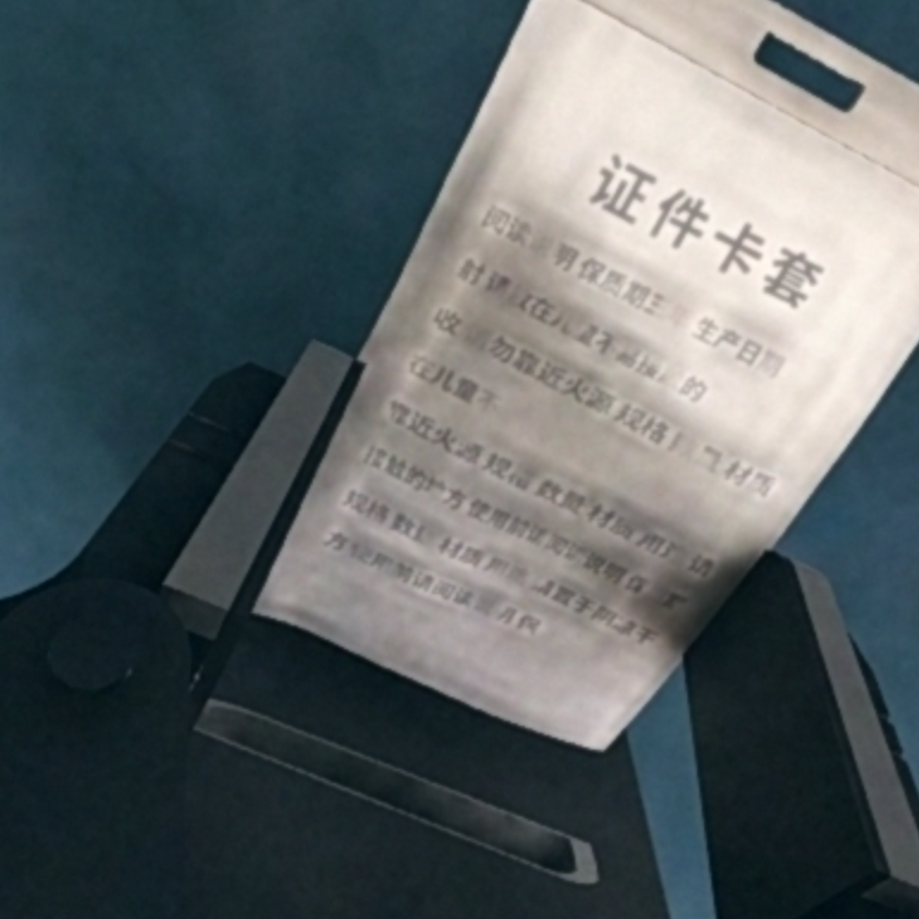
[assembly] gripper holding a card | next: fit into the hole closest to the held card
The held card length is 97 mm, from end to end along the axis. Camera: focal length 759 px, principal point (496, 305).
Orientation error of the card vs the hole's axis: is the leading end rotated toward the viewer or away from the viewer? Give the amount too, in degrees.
Away, 5°
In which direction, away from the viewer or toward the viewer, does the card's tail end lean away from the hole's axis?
Toward
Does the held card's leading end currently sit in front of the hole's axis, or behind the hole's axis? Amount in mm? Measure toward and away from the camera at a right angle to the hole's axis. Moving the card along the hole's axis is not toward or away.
Behind, 5.9 mm
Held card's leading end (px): (430, 683)
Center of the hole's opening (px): (384, 786)
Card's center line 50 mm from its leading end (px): (602, 399)
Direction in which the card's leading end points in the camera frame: [-0.44, 0.84, 0.31]
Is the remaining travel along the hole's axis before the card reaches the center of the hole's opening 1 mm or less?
No
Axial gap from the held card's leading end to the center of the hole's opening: 12.8 mm
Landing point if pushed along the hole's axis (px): (391, 749)
